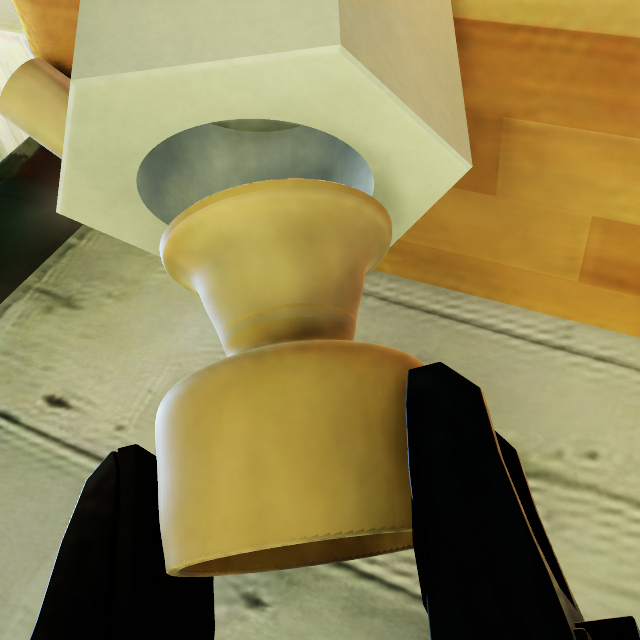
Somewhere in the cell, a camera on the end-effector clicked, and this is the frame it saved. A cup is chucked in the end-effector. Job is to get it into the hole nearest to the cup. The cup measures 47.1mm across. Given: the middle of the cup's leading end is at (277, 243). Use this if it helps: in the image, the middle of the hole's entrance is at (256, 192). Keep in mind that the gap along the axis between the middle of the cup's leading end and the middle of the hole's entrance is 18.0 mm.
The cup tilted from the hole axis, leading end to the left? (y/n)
yes
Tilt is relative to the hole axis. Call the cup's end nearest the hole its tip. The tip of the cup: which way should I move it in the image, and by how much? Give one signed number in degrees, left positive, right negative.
-6°
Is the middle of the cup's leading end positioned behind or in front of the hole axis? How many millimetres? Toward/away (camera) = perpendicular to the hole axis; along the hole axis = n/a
in front, 12 mm
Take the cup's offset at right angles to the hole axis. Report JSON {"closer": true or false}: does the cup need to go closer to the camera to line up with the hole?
{"closer": false}
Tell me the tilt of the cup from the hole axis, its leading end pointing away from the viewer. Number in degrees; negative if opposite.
1
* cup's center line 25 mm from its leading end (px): (293, 370)
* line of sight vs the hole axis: 58 degrees
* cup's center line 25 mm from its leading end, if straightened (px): (279, 372)
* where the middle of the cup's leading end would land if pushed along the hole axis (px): (276, 160)
